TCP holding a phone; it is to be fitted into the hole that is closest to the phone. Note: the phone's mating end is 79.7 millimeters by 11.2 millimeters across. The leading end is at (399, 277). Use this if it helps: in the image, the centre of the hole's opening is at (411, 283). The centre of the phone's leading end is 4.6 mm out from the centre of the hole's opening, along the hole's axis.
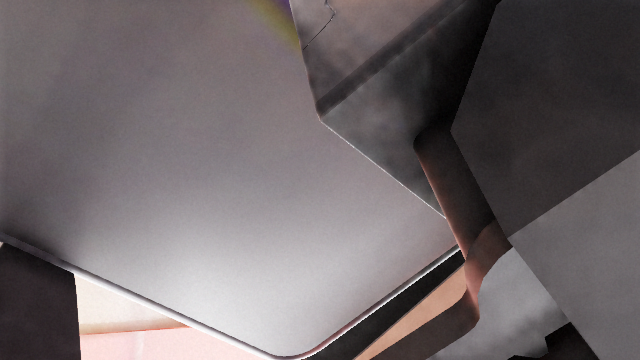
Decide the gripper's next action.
Swing the phone's rear end 3.2° down in the image and 3.8° away from the camera, pivoting on its leading end. Twist it 2.7° counterclockwise, as seen from its rear end. Then guide it straight in.

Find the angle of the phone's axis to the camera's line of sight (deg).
42.9°

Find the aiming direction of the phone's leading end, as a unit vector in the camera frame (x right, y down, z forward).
[0.65, 0.45, 0.61]

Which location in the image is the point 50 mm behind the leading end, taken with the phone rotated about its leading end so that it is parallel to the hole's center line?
(252, 199)
